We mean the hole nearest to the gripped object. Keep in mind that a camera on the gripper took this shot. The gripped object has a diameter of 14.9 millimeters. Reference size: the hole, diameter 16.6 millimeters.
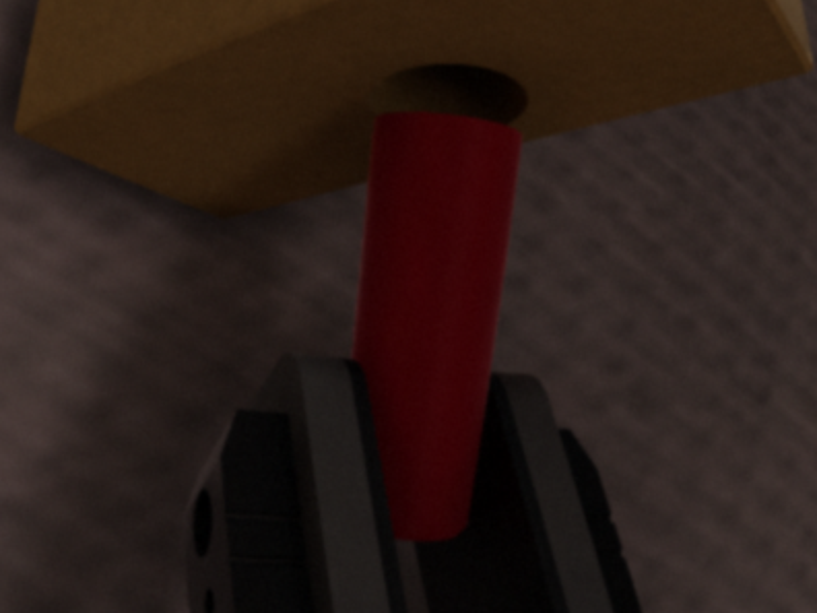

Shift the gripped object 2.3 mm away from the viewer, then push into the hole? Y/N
No. Tilt the gripped object's rear end 6° to the right and 15° toward the viewer, pivoting on its leading end. Then make that move, and push it straight in.
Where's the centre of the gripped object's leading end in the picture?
[448, 127]
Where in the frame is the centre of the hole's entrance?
[448, 102]
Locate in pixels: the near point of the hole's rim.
[448, 63]
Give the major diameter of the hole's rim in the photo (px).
159 px
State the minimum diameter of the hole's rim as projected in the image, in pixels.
72 px
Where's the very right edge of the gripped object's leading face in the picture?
[522, 136]
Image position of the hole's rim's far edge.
[448, 135]
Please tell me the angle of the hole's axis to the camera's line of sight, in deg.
63°
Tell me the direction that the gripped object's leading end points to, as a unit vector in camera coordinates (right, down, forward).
[0.12, -0.99, 0.05]
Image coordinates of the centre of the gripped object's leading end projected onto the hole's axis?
[448, 137]
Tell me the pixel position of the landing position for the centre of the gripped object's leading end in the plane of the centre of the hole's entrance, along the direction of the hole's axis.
[448, 92]
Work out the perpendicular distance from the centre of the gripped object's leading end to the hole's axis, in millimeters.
2.3 mm
